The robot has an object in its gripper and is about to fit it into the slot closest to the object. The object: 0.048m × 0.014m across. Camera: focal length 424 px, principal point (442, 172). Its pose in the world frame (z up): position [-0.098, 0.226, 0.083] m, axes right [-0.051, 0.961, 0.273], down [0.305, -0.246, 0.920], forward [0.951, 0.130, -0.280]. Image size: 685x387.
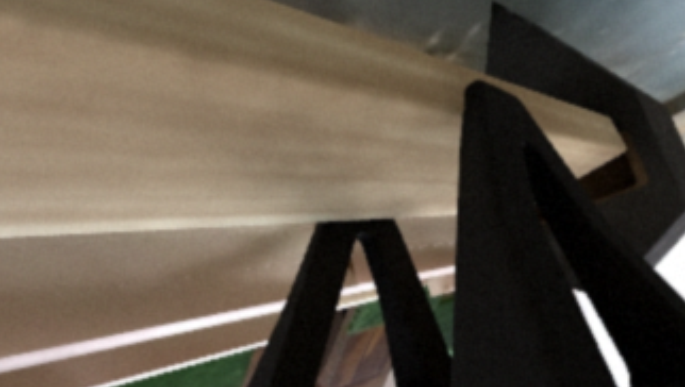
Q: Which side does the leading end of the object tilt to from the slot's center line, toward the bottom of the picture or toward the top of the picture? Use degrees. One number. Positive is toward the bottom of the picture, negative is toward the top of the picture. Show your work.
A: Leading end at (561, 167)
50 mm back along its center line: (478, 159)
If it were straight, that would be at (479, 162)
The difference has a component of 2.7 px toward the top of the picture
At about 3.52 px/mm, that's 2.7 / 3.52 = 0.8 mm
Its back end leans asin(0.8 / 50) = 1° that way, so its leading end points toward the bottom of the picture
Final answer: 1

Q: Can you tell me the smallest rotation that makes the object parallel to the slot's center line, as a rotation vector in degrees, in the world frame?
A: [-1, 1, 0]

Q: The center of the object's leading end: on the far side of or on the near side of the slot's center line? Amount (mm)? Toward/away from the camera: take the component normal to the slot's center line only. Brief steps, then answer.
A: Leading end at (561, 167), slot at (562, 187)
Gap along the axis ≈ 2.9 mm
Pushed straight in, it lands at (565, 168)
Its miss has a component of 1.9 px to the near side
Scale that way ≈ 2.48 px/mm
Offset = 1.9 / 2.48 = 0.8 mm
Final answer: 0.8 mm to the near side

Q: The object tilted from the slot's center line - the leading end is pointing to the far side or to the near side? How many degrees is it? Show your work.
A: If it were straight, the object would be seen about 27° from end-on
It's seen about 27° from end-on
Its back end leans 27 - 27 = 0°
Final answer: 0°

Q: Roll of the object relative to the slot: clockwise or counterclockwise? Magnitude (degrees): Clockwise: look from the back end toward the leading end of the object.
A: 6° counterclockwise

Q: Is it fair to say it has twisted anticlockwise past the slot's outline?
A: Yes

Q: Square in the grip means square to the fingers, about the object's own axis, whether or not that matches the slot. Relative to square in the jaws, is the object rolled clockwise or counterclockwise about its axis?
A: counterclockwise

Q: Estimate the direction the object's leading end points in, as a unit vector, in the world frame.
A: [0.67, 0.74, 0.02]

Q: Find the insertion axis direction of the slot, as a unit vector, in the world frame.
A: [0.68, 0.74, 0.00]

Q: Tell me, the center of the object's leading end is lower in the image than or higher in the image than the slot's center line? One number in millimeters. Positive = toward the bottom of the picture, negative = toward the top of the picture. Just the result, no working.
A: -7.4

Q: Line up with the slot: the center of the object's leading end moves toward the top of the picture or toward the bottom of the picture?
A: down
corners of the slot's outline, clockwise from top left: (502, 190), (617, 136), (638, 183), (515, 230)
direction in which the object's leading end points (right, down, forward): [0.68, 0.04, 0.73]
